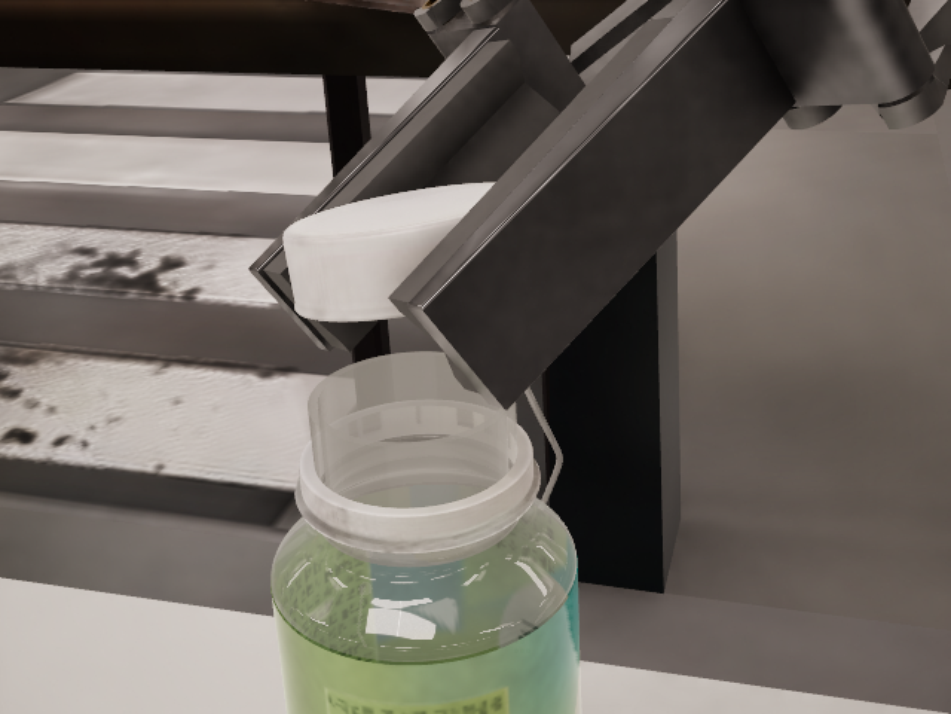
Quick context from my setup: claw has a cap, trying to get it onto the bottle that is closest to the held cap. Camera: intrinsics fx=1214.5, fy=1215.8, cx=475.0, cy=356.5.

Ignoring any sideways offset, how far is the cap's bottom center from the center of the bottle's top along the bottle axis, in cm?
1.91 cm

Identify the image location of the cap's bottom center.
(419, 285)

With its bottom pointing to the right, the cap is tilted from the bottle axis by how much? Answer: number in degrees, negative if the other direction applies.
6.2

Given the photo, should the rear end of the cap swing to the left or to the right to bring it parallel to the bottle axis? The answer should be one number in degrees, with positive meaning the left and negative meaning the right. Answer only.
-6.2

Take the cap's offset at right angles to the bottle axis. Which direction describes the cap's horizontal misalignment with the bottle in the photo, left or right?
Right

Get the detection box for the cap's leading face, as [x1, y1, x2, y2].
[295, 253, 543, 322]

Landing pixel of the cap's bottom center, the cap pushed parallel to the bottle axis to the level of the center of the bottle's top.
(427, 391)

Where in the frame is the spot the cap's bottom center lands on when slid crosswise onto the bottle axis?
(403, 289)

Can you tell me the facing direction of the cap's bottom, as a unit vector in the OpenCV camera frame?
[0.16, 0.95, 0.27]

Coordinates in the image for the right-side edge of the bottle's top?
(516, 388)

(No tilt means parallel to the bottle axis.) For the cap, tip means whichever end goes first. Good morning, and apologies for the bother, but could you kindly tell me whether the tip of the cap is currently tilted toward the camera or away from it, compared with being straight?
Toward

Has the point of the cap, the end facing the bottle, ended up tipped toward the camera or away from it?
Toward the camera

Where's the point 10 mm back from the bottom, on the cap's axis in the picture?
(408, 224)

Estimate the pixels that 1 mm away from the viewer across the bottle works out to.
2.7

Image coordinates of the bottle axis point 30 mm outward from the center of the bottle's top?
(398, 224)
